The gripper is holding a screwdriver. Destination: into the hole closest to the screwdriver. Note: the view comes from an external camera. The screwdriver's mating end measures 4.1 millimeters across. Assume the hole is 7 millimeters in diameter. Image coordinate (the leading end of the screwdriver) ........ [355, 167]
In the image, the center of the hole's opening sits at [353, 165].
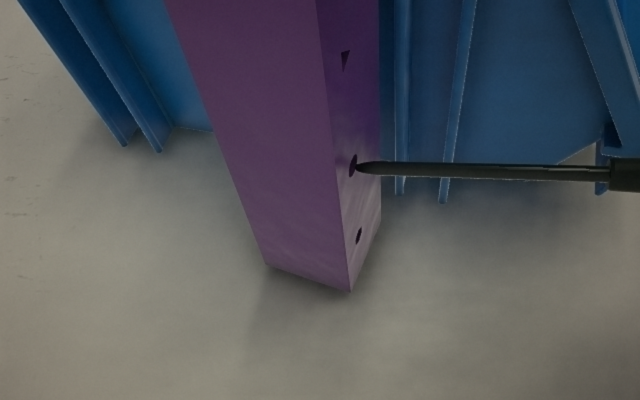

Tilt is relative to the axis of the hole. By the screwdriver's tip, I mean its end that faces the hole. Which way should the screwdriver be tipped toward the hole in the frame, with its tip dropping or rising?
rising
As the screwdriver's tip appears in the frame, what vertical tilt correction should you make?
Tip tilted up
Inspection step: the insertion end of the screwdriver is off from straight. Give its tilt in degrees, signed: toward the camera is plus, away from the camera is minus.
-1.8°
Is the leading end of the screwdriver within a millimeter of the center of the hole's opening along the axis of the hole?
yes
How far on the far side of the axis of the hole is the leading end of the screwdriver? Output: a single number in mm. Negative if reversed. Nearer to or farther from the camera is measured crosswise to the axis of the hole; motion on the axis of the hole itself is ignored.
0.1
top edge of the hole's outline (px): [356, 153]
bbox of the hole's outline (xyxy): [348, 154, 357, 177]
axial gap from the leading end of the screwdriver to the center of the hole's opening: 0.7 mm
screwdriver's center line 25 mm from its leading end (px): [443, 169]
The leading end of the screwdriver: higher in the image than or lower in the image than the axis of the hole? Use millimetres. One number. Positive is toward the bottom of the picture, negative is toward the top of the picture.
0.4
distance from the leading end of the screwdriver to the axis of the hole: 0.4 mm
